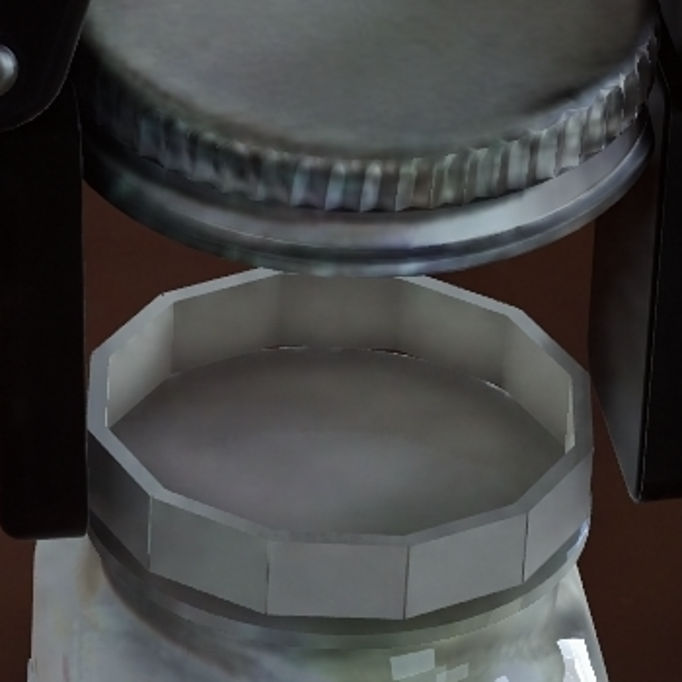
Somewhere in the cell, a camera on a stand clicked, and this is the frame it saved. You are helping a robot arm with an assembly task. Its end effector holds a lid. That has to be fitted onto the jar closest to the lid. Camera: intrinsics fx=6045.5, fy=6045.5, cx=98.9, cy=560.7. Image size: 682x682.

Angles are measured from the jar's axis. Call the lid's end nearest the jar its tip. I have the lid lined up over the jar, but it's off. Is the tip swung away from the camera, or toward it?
Away from the camera.
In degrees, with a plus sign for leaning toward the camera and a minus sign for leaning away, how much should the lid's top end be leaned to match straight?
-4°
